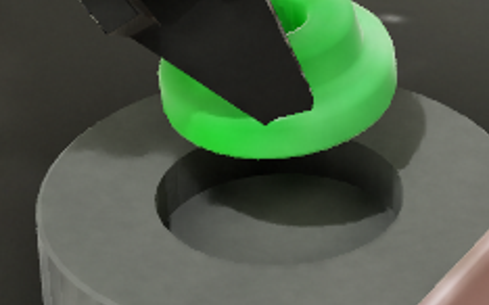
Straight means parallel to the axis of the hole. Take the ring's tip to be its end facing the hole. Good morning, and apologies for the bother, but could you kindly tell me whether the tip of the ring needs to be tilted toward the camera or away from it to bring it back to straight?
Toward
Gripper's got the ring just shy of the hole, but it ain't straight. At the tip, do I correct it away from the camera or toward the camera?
Toward
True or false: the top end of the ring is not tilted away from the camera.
True
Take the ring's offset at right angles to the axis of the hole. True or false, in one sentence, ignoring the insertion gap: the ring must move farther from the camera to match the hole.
False, it must not move farther from the camera.
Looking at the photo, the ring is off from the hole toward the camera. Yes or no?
No
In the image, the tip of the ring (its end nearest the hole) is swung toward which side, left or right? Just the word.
right
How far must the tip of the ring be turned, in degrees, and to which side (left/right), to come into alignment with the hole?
4 degrees, left
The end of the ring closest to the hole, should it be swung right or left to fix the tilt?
It should be swung left.
